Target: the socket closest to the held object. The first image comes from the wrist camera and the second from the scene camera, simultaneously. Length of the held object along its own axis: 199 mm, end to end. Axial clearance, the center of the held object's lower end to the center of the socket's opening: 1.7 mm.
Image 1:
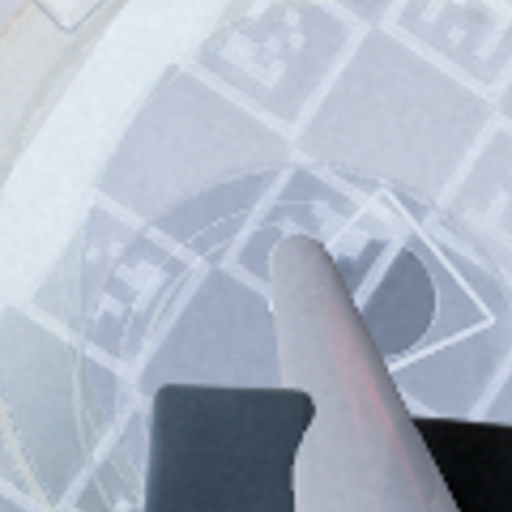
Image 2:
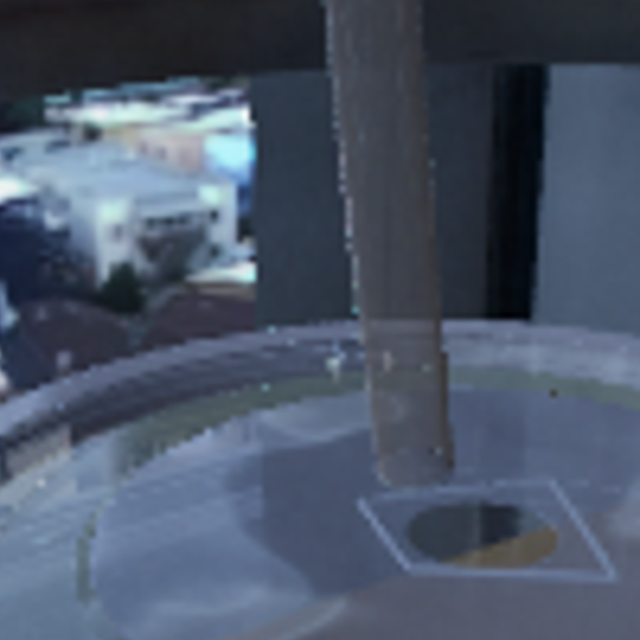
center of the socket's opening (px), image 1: (389, 288)
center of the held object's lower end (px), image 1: (300, 265)
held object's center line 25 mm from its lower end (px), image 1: (305, 282)
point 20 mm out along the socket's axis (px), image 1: (403, 264)
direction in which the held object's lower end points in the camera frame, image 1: [-0.11, -0.16, 0.98]
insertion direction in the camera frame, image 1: [-0.12, 0.01, 0.99]
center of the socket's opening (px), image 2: (503, 523)
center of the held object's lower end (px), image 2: (416, 469)
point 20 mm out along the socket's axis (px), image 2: (516, 251)
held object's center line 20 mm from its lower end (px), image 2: (391, 220)
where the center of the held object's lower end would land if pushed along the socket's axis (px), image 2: (415, 489)
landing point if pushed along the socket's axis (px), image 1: (300, 267)
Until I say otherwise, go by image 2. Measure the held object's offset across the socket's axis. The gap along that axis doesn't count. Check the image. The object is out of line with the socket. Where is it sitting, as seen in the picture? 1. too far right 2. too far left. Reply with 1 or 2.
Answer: 2
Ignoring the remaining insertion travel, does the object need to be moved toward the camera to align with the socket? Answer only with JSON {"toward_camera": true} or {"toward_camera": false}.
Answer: {"toward_camera": true}
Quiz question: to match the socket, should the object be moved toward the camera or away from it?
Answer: Toward it
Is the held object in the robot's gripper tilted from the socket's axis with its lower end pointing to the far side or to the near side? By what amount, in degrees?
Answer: far side, 8 degrees
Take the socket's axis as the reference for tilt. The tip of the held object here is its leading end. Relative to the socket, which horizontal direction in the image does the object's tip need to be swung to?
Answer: Left
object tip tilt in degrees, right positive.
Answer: 5
